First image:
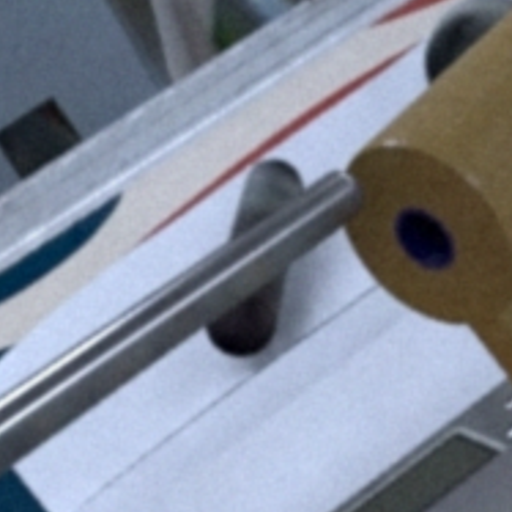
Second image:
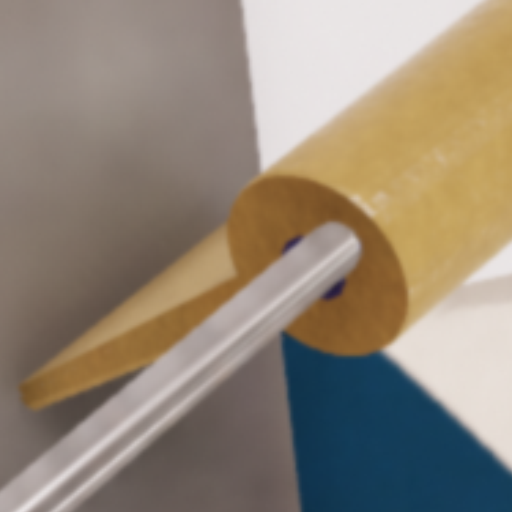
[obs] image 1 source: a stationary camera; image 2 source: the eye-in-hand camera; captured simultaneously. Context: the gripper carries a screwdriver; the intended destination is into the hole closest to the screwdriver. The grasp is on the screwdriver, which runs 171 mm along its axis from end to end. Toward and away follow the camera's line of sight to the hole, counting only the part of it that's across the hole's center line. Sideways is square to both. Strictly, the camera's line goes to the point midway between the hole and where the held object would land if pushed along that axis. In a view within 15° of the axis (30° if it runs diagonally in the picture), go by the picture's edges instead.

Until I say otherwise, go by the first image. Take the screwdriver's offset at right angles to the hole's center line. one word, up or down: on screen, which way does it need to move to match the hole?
down
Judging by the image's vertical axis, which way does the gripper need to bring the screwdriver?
Down
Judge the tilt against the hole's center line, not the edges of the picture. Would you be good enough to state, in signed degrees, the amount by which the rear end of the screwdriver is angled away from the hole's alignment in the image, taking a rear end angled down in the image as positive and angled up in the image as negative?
-6°
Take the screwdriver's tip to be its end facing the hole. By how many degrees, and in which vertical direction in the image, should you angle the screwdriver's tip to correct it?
6° up
